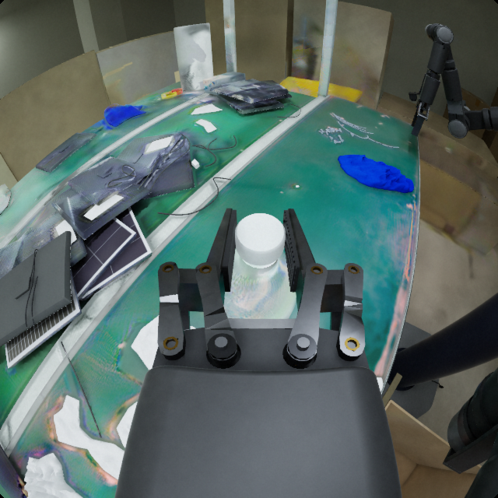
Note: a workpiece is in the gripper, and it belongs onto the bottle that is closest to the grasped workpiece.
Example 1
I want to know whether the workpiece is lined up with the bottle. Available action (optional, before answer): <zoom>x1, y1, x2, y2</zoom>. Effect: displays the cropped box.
<zoom>200, 200, 300, 300</zoom>
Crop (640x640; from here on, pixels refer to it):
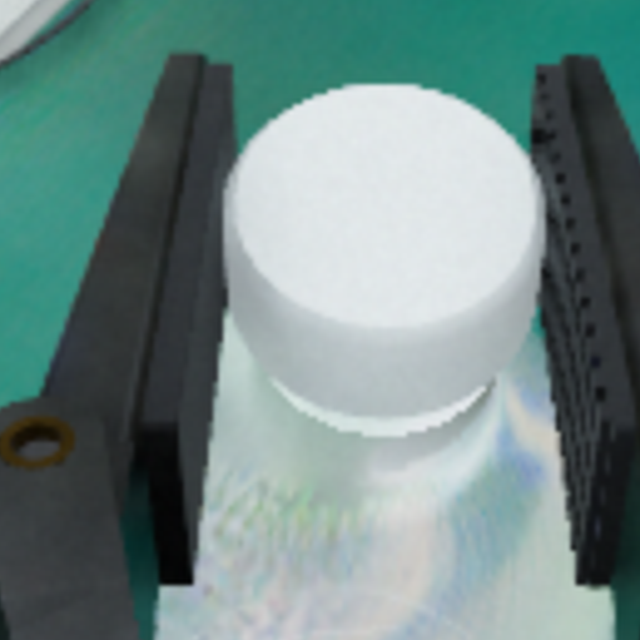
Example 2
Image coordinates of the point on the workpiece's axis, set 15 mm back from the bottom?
(384,209)
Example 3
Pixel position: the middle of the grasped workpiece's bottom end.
(382,285)
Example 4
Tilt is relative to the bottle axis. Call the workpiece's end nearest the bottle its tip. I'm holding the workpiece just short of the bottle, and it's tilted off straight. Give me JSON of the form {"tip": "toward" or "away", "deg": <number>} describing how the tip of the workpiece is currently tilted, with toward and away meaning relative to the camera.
{"tip": "away", "deg": 4}
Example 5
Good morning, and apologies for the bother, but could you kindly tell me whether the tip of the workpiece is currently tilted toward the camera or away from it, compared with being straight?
Away
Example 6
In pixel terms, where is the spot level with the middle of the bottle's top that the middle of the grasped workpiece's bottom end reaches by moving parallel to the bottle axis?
(380,345)
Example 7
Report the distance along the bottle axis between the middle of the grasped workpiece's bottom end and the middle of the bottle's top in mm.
12 mm
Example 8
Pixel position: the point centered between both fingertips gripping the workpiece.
(382,136)
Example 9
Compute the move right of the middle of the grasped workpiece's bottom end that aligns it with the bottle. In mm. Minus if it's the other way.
0
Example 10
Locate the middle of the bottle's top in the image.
(381,331)
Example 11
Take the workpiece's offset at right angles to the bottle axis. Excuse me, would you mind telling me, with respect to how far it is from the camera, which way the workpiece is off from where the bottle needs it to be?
Too near the camera
